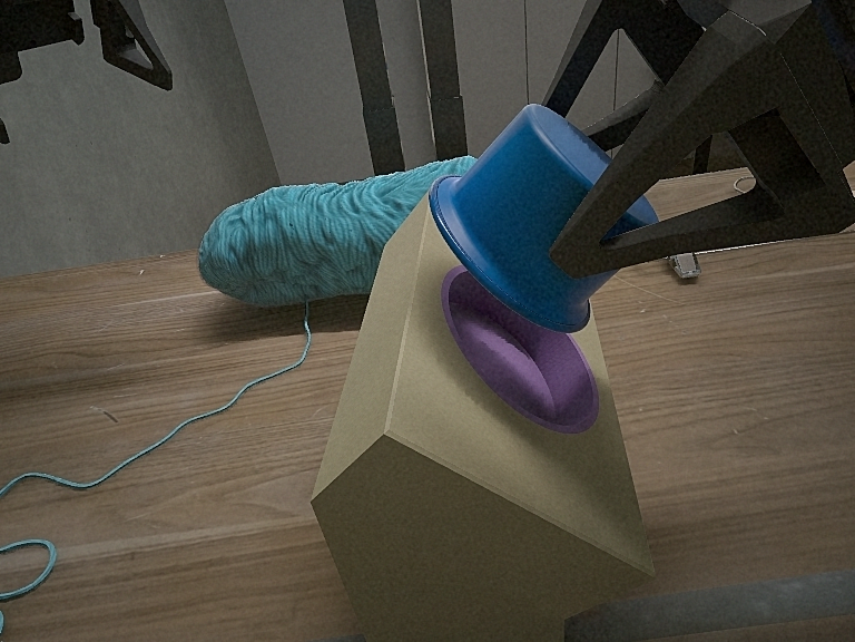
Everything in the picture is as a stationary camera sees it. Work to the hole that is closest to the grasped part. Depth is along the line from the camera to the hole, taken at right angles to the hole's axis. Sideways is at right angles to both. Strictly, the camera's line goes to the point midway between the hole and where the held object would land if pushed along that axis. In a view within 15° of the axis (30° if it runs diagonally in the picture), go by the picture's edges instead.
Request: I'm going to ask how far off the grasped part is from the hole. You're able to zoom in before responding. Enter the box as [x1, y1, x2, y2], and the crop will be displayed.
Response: [230, 30, 650, 450]
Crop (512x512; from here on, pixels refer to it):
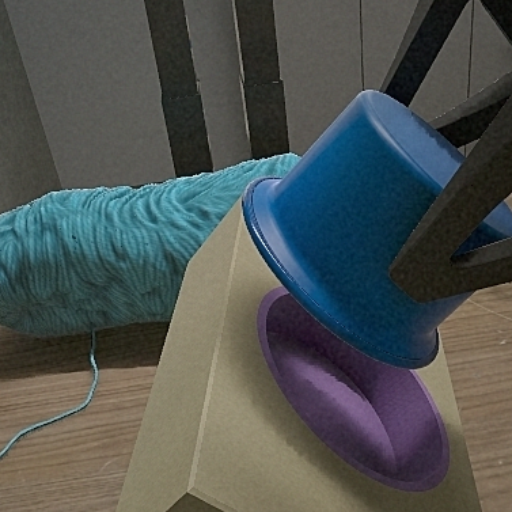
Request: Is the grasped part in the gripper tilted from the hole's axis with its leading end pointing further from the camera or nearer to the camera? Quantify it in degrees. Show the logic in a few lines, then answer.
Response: Leading end at (341, 270)
30 mm back along its center line: (407, 203)
If it were straight, that would be at (407, 203)
The difference has a component of 0.3 px further from the camera
At about 0.91 px/mm, that's 0.3 / 0.91 = 0.3 mm
Its back end leans asin(0.3 / 30) = 1° that way, so its leading end points nearer to the camera
Answer: Nearer, 1 degree
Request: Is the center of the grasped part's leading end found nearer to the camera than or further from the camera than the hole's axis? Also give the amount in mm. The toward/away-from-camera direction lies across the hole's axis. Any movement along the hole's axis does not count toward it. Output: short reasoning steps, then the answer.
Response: Leading end at (341, 270), hole at (357, 380)
Gap along the axis ≈ 29.8 mm
Pushed straight in, it lands at (285, 328)
Its miss has a component of 16.5 px nearer to the camera
Scale that way ≈ 1.32 px/mm
Offset = 16.5 / 1.32 = 12.5 mm
Answer: Nearer, 12.5 mm
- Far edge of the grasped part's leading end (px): (375, 247)
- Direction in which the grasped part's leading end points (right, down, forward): [-0.59, 0.61, 0.53]
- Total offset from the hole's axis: 33.4 mm
